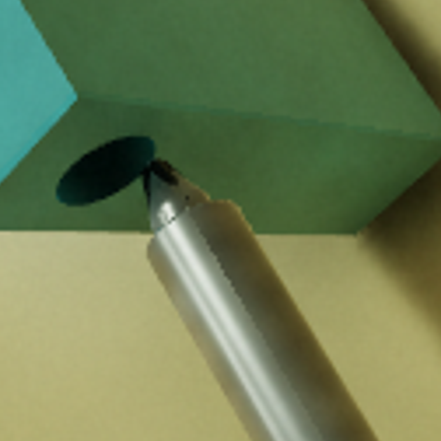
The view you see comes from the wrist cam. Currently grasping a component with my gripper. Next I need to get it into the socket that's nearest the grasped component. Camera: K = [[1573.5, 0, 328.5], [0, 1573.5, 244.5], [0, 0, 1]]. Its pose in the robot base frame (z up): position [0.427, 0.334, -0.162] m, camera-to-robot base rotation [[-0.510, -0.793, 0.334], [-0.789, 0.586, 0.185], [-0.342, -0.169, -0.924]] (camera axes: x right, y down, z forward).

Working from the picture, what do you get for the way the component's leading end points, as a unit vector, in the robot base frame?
[1.00, 0.00, -0.02]
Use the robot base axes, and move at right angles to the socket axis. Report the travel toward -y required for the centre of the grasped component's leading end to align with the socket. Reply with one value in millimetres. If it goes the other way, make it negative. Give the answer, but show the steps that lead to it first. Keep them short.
Move to the right ≈ -3.5 mm, along [0.00, -0.96, -0.28]
Move further from the camera ≈ 2.2 mm, along [0.00, 0.28, -0.96]
y: -3.5 × -0.96 + 2.2 × 0.28 = 4.0 mm
Final answer: -4.0
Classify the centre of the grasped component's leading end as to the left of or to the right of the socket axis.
right
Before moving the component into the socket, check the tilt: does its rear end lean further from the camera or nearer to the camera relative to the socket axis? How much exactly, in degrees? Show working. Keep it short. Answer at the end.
Leading end at (150, 162)
20 mm back along its center line: (270, 364)
If it were straight, that would be at (273, 364)
The difference has a component of 1.7 px nearer to the camera
At about 3.81 px/mm, that's 1.7 / 3.81 = 0.4 mm
Its rear end leans asin(0.4 / 20) = 1° that way, so its leading end points further from the camera
Final answer: 1 degree nearer
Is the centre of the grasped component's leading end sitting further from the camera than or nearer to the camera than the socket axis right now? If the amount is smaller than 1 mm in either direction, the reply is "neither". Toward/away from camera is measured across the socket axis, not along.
nearer
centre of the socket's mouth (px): (106, 171)
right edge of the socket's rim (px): (154, 142)
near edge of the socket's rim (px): (92, 149)
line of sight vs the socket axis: 64 degrees
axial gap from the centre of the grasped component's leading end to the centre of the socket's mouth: 2.4 mm
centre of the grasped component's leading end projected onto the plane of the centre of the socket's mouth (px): (136, 139)
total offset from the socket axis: 4.1 mm
